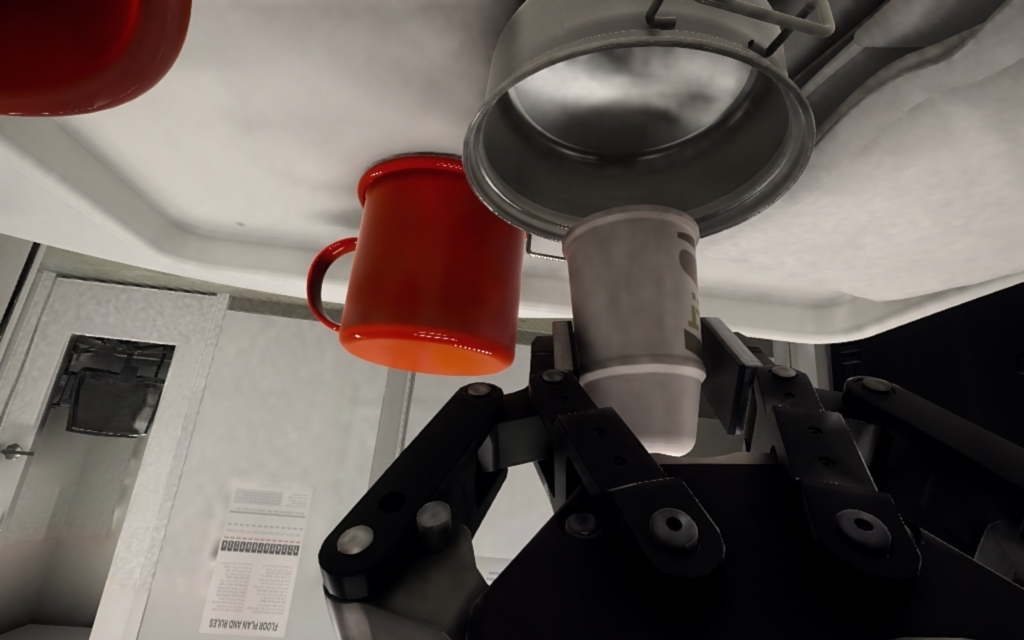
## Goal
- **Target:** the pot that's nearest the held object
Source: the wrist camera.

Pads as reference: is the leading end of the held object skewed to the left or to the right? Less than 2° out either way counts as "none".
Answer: none
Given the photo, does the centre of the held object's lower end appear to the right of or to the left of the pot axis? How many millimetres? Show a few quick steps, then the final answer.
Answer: Leading end at [628, 241], pot at [624, 177]
Gap along the axis ≈ 8.4 mm
Pushed straight in, it lands at [628, 219]
Its miss has a component of 5.0 px to the right
Scale that way ≈ 3.14 px/mm
Offset = 5.0 / 3.14 = 1.6 mm
Answer: right, 1.6 mm
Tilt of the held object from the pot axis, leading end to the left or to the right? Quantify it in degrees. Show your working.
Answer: Leading end at [628, 241]
50 mm back along its center line: [639, 383]
If it were straight, that would be at [625, 384]
The difference has a component of 14.6 px to the right
At about 3.29 px/mm, that's 14.6 / 3.29 = 4.4 mm
Its tail end leans asin(4.4 / 50) = 5° that way, so its leading end points to the left
Answer: left, 5°
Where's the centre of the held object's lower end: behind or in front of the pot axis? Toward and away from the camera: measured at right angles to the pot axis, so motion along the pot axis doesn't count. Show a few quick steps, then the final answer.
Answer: Leading end at [628, 241], pot at [624, 177]
Gap along the axis ≈ 8.4 mm
Pushed straight in, it lands at [628, 219]
Its miss has a component of 41.5 px away from the viewer
Scale that way ≈ 1.63 px/mm
Offset = 41.5 / 1.63 = 25.5 mm
Answer: behind
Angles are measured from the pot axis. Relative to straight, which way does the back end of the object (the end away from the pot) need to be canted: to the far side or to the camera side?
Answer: Far side
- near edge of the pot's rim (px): [626, 48]
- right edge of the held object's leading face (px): [698, 234]
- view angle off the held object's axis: 61°
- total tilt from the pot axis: 5°
